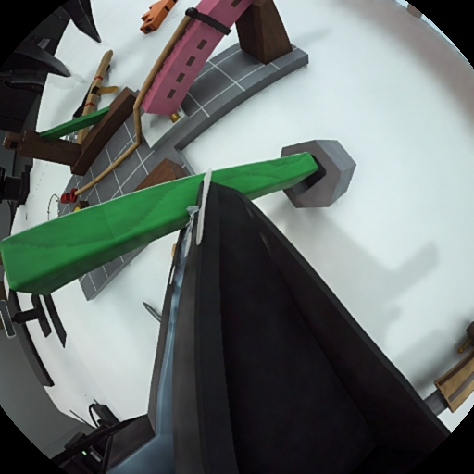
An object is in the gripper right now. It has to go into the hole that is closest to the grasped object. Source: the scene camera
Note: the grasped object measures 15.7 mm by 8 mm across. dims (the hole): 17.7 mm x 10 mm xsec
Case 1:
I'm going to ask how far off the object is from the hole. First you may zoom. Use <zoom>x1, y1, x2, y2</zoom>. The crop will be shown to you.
<zoom>190, 80, 360, 250</zoom>
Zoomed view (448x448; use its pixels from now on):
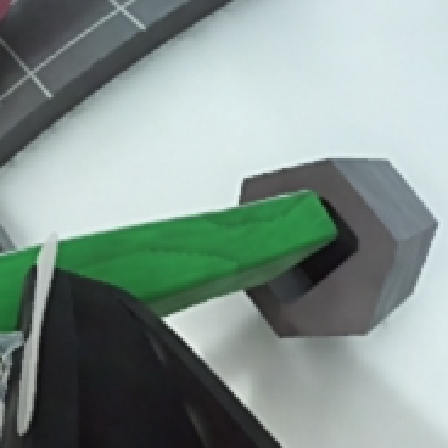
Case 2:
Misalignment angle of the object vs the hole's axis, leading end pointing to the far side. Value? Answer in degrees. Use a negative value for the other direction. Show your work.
If it were straight, the object would be seen about 28° from end-on
It's seen about 28° from end-on
Its back end leans 28 - 28 = 0°
So: 0
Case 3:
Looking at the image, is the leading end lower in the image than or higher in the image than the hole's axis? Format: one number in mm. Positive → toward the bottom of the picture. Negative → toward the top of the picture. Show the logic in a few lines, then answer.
Leading end at (288, 237), hole at (303, 253)
Gap along the axis ≈ 5.1 mm
Pushed straight in, it lands at (302, 233)
Its miss has a component of 19.6 px toward the top of the picture
Scale that way ≈ 6.45 px/mm
Offset = 19.6 / 6.45 = 3.0 mm
So: -3.0
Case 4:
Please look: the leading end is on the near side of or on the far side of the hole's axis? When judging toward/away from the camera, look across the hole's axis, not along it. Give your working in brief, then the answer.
Leading end at (288, 237), hole at (303, 253)
Gap along the axis ≈ 5.1 mm
Pushed straight in, it lands at (302, 233)
Its miss has a component of 6.0 px to the near side
Scale that way ≈ 5.65 px/mm
Offset = 6.0 / 5.65 = 1.1 mm
So: Near side
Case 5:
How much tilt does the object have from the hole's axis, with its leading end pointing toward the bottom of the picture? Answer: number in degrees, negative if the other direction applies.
1
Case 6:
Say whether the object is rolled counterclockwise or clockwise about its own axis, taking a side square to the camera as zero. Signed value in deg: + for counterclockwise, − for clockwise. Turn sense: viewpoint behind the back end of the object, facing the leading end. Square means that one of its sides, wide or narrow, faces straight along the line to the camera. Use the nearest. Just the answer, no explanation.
18
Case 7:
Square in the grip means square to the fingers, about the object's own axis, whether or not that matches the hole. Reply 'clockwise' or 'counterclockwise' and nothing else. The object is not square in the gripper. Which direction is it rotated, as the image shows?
clockwise
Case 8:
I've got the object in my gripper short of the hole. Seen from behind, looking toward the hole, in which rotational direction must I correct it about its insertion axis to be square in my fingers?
Counter-clockwise
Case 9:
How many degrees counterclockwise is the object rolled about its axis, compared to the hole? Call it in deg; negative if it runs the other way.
-8
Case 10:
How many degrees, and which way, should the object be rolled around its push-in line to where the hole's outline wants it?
8° counterclockwise.
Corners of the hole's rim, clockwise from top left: (250, 261), (321, 192), (363, 245), (286, 309)
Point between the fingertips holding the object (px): (73, 324)
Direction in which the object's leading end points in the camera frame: [0.70, -0.37, 0.61]
